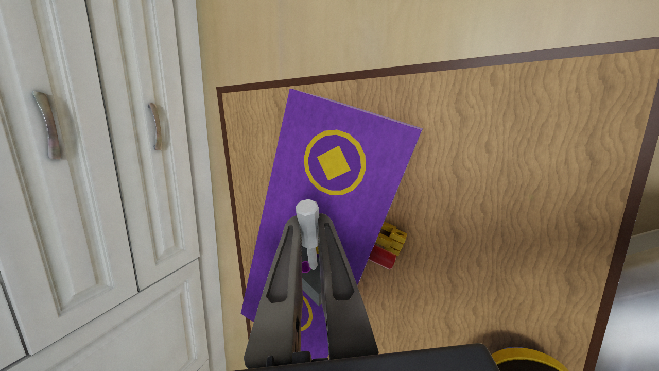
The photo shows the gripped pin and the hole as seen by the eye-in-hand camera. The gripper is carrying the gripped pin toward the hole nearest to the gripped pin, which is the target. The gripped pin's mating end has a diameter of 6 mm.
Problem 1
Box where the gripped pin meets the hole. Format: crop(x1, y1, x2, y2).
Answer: crop(250, 220, 350, 320)
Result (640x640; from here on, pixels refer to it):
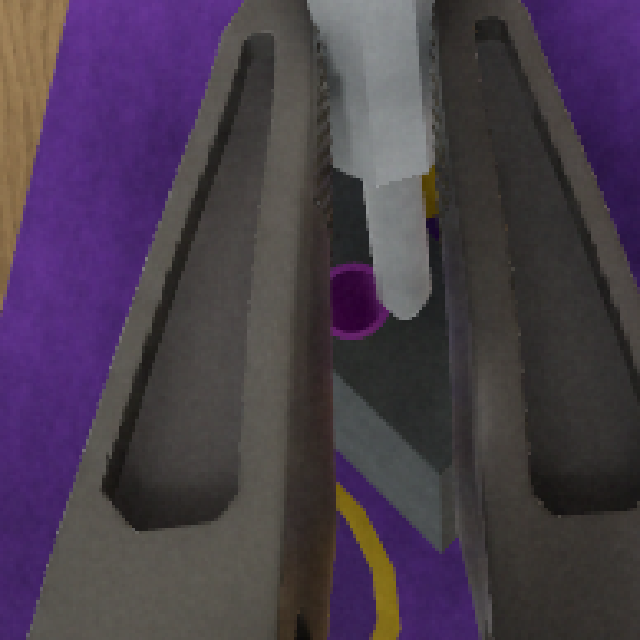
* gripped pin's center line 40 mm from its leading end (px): (381, 80)
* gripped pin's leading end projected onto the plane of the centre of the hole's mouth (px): (408, 346)
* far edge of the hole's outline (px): (349, 270)
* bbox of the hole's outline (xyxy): [320, 269, 384, 332]
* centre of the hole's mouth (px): (352, 300)
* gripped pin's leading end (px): (405, 308)
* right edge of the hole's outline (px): (384, 296)
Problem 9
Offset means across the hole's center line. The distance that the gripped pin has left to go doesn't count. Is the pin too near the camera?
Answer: Yes
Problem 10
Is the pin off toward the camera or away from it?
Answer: toward
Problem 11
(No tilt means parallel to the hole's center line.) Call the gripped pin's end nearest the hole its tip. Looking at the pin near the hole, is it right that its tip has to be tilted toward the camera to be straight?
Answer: No
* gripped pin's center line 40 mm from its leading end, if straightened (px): (395, 154)
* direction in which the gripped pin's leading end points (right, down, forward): [0.02, 0.76, 0.65]
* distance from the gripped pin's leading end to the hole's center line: 9 mm
